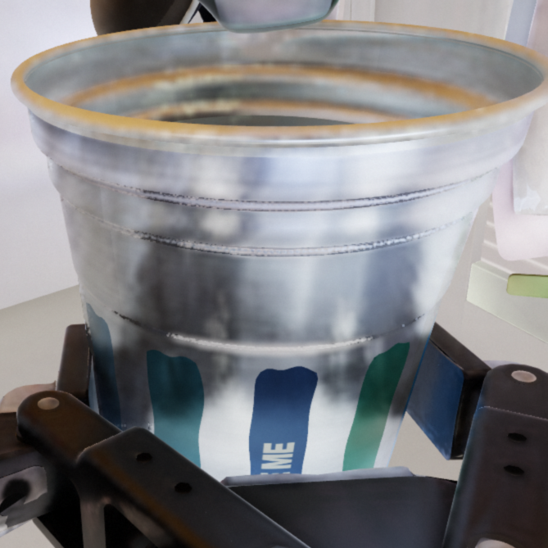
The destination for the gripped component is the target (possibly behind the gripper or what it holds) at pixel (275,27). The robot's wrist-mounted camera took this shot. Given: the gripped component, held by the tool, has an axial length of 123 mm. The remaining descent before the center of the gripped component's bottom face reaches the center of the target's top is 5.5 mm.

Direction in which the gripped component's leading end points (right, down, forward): [-0.04, -0.84, -0.53]
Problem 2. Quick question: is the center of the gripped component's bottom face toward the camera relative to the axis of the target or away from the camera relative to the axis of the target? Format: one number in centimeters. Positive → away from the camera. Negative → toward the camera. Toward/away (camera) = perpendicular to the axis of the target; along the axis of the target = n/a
0.6
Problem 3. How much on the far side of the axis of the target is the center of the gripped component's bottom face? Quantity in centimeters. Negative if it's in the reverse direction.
0.6
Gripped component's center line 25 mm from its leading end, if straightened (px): (270, 181)
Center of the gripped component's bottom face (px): (266, 55)
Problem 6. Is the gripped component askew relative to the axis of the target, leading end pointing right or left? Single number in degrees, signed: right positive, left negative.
6.3
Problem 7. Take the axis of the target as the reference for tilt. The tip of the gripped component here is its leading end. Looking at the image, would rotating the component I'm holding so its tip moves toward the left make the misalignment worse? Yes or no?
No
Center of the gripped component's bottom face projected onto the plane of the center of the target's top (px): (265, 23)
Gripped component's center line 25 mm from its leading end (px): (257, 181)
